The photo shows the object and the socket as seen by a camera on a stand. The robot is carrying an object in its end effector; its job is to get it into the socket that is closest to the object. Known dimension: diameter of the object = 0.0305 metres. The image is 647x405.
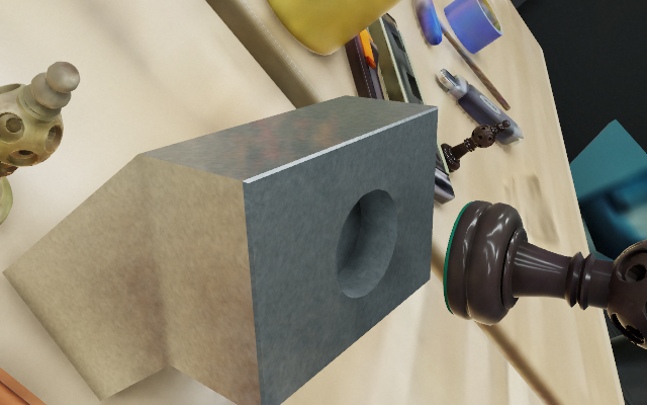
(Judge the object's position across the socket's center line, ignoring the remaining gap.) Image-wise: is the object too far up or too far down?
Too far up
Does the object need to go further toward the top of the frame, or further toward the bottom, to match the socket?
Further toward the bottom
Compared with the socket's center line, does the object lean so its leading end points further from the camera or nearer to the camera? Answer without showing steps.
Nearer
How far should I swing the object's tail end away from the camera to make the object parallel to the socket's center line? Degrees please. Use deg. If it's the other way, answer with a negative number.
-3
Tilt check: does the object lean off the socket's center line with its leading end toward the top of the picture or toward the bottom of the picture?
Down
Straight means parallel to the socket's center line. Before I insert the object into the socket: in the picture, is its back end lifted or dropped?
Lifted
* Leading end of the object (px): (464, 257)
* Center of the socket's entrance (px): (368, 244)
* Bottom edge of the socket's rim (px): (353, 298)
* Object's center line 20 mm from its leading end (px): (545, 272)
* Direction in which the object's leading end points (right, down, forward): [-0.84, -0.13, 0.53]
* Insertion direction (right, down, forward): [-0.79, -0.21, 0.58]
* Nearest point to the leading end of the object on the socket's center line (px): (456, 270)
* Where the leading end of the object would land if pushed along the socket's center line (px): (376, 233)
